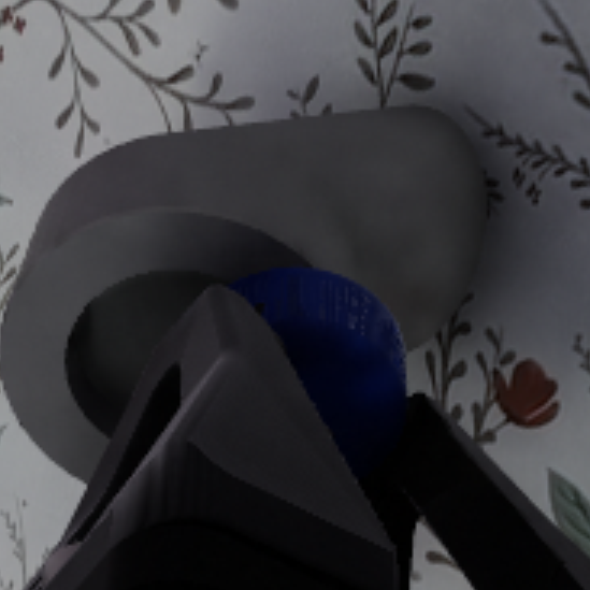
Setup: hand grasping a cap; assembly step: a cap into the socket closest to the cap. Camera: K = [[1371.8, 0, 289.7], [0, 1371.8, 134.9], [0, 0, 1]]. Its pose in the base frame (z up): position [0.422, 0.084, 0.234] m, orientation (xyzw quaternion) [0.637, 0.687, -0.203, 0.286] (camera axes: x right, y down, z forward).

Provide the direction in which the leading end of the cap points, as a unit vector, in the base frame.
[-0.36, -0.61, -0.70]

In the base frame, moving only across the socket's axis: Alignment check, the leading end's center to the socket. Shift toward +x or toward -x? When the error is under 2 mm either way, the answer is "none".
+x

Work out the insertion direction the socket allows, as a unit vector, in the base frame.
[-0.30, -0.62, -0.73]

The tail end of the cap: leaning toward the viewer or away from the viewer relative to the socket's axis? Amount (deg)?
away, 4 degrees

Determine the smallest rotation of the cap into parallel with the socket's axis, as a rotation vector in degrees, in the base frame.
[1, -3, 2]

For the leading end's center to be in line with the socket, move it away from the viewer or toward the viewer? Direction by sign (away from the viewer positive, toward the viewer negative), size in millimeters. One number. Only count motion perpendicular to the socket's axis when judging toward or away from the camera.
4.7
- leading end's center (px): [294, 357]
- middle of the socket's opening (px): [179, 368]
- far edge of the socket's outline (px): [173, 460]
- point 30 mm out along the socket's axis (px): [158, 514]
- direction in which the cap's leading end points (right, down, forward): [0.00, -0.48, 0.87]
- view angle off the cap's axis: 38 degrees
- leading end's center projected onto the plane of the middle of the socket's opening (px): [294, 350]
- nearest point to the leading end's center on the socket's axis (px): [178, 376]
